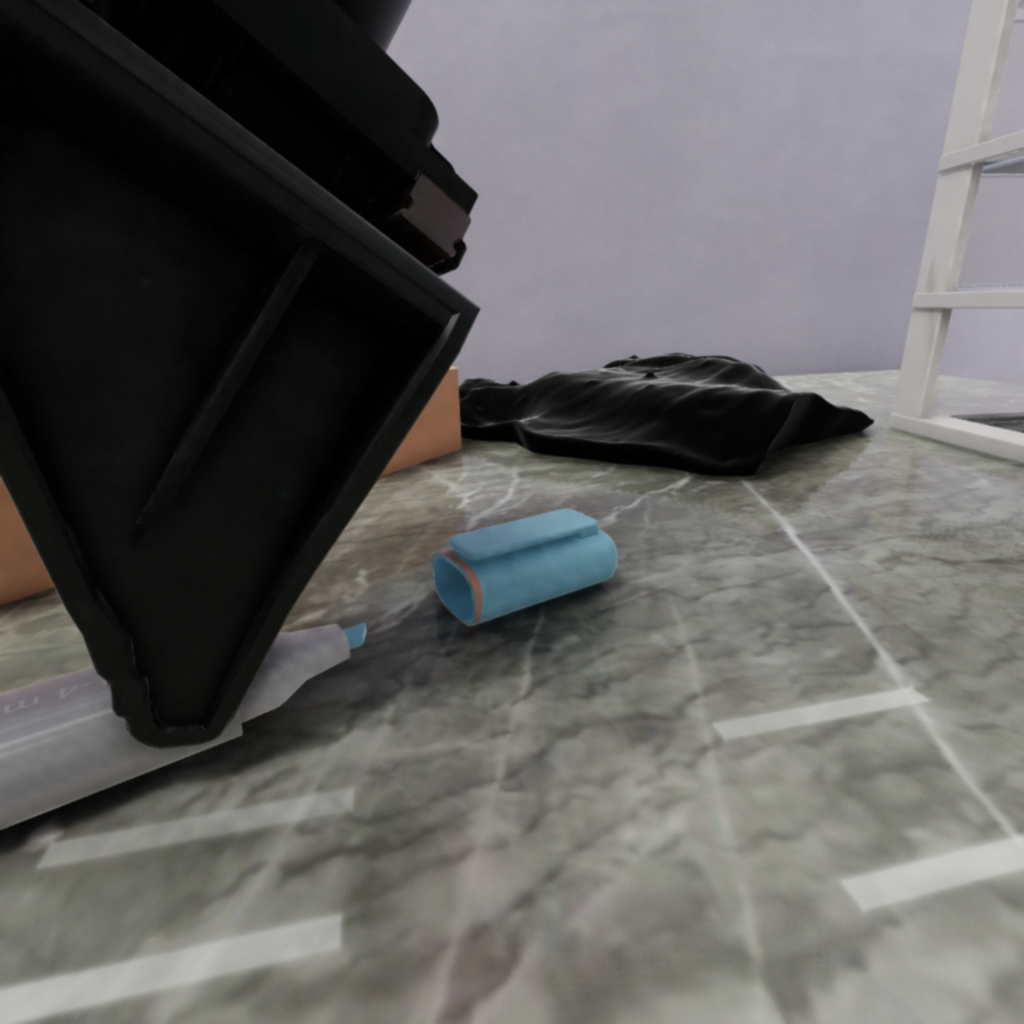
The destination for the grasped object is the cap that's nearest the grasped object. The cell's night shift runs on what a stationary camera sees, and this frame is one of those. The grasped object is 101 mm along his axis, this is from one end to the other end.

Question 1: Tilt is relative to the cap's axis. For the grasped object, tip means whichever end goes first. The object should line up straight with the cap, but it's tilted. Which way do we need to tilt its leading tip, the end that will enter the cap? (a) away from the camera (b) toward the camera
b

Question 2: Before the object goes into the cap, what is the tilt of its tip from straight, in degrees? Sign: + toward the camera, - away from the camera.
-3.1°

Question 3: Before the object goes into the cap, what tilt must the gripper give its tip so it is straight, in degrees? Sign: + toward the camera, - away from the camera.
+3.1°

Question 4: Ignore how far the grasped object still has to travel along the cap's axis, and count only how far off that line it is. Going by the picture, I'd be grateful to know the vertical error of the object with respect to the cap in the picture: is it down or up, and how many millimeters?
Down, 3.4 mm

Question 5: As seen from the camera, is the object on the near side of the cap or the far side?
near

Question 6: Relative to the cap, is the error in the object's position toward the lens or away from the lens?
Toward the lens

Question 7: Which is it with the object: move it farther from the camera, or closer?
Move it farther from the camera, 8.4 mm.

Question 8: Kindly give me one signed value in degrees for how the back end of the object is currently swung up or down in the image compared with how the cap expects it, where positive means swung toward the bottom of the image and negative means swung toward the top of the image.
+1.6°

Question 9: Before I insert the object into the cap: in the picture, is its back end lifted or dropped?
Dropped
